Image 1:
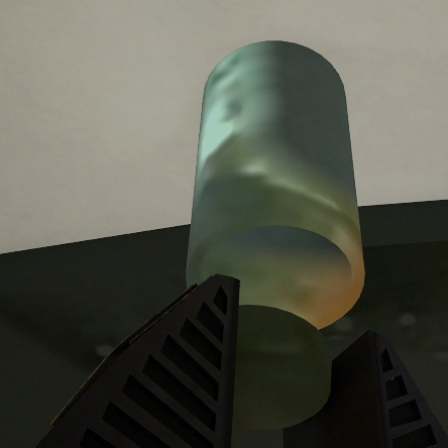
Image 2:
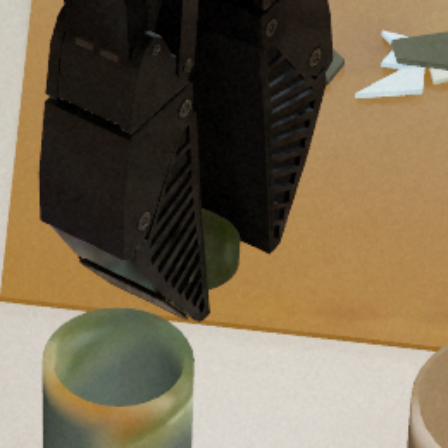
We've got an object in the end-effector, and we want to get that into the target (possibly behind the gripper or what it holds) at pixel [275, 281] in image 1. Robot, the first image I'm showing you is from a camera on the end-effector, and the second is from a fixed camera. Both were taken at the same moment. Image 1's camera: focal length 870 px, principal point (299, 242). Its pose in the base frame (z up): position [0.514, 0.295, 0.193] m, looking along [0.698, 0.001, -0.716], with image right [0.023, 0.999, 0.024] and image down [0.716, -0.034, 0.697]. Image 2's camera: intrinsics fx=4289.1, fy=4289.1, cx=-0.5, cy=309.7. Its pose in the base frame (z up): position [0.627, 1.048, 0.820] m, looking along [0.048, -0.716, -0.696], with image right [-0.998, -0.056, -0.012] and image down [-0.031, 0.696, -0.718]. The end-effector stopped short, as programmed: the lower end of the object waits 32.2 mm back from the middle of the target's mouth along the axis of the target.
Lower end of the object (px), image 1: (256, 354)
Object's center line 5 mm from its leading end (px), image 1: (254, 377)
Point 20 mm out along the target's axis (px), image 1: (276, 356)
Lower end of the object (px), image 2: (185, 260)
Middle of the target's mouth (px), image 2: (118, 359)
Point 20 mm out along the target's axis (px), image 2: (119, 301)
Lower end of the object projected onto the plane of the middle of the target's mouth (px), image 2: (183, 354)
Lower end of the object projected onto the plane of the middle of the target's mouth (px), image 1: (258, 226)

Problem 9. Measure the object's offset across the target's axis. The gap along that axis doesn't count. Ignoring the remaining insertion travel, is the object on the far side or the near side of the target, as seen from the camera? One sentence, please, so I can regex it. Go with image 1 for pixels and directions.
It is on the near side.

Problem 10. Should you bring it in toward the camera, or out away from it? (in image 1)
Out away from it

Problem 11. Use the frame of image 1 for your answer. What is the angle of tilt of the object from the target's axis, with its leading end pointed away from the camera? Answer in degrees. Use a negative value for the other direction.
1

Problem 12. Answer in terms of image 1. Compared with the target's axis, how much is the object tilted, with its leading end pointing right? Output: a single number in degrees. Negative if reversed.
5

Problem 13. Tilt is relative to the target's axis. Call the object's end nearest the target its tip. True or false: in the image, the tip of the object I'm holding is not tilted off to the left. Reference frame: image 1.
True
